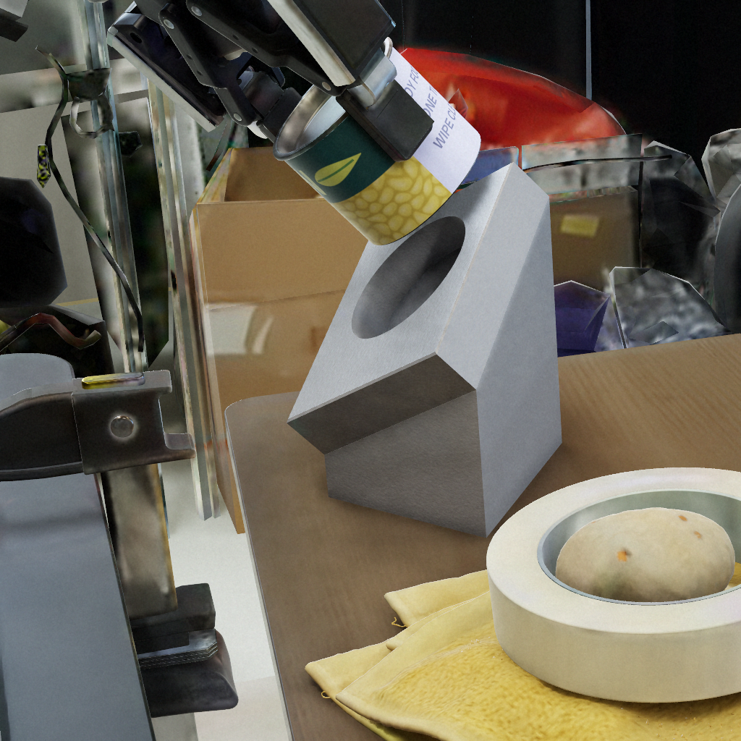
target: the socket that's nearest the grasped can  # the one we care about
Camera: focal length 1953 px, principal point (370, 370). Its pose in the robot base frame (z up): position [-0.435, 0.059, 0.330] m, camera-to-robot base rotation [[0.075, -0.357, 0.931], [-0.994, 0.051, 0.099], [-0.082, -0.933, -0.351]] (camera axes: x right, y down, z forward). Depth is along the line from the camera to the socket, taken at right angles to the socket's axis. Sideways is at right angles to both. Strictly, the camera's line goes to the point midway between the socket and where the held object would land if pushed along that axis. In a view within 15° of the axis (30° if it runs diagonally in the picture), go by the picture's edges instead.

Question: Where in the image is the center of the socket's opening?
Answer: (407, 276)

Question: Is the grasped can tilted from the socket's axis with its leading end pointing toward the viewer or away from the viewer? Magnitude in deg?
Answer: Toward, 1.1°

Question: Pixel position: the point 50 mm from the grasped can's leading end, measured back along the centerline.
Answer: (340, 106)

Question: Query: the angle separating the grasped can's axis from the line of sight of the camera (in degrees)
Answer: 71.1°

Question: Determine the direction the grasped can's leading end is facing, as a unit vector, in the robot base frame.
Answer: [0.17, -0.62, -0.77]

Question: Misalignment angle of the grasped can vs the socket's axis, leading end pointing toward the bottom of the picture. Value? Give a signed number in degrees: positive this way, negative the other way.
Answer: 0.9

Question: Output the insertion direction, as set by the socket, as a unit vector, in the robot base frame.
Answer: [0.19, -0.62, -0.76]

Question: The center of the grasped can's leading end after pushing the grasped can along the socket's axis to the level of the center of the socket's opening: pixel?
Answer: (446, 208)

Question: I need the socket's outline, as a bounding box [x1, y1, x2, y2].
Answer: [351, 216, 465, 338]

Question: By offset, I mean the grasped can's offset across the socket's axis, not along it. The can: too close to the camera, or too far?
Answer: Too far

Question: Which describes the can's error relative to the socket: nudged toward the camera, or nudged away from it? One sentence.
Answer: It's nudged away from the camera.

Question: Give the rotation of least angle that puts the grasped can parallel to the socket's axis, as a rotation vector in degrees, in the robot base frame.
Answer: [-1, -1, 1]

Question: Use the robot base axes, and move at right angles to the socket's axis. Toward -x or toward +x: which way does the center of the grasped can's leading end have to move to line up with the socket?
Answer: -x

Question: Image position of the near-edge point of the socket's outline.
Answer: (428, 298)

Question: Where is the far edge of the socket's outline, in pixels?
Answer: (388, 257)

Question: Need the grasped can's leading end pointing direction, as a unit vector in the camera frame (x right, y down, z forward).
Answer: [0.69, 0.63, 0.37]

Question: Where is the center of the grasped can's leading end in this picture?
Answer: (424, 188)
